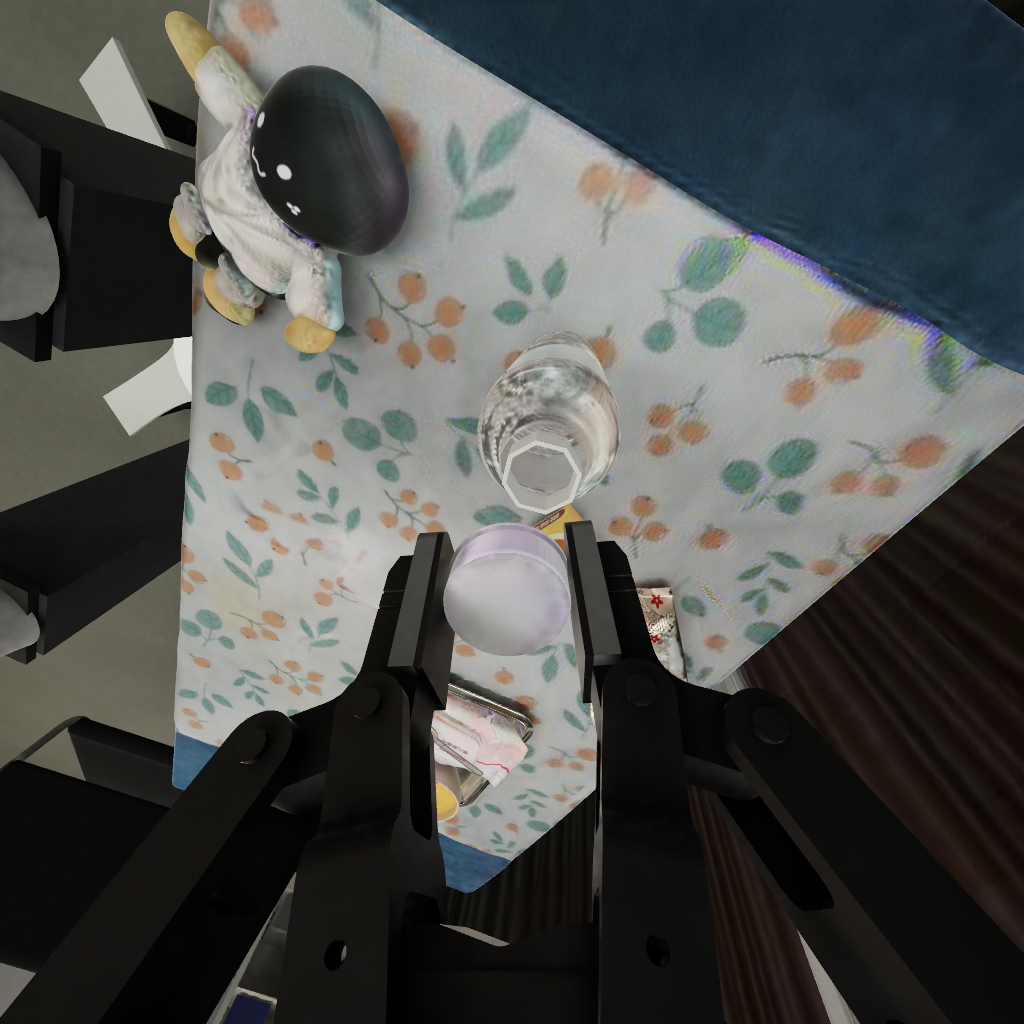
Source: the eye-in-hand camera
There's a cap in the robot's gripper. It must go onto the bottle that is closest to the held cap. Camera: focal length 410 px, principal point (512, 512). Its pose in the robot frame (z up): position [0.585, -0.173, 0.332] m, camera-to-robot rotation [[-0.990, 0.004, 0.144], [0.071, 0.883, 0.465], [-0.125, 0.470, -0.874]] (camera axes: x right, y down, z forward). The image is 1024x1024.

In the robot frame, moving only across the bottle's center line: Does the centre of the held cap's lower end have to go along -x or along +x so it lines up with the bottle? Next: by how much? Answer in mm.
6.5 mm -x
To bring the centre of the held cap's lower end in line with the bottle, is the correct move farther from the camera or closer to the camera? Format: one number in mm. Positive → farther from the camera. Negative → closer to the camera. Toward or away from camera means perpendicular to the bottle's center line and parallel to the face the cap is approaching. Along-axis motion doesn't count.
-13.4
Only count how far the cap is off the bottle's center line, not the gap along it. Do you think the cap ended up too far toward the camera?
No
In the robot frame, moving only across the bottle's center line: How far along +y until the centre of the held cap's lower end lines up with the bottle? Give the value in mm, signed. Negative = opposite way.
-12.3
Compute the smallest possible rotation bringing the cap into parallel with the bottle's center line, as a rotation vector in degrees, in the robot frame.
[-5, 6, 0]
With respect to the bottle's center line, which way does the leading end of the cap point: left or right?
left
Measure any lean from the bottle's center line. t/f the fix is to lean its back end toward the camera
false
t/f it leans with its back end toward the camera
true
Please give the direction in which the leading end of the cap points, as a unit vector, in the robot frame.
[0.10, 0.08, -0.99]
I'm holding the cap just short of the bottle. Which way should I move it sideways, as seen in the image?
Right.
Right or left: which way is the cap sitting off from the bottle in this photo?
left
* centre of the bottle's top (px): (540, 479)
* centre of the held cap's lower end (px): (509, 576)
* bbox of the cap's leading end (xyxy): [449, 521, 569, 625]
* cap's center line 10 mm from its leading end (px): (507, 599)
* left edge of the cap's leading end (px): (449, 567)
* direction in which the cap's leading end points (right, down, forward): [0.03, -0.40, 0.92]
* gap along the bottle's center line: 35.2 mm
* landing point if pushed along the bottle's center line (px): (523, 513)
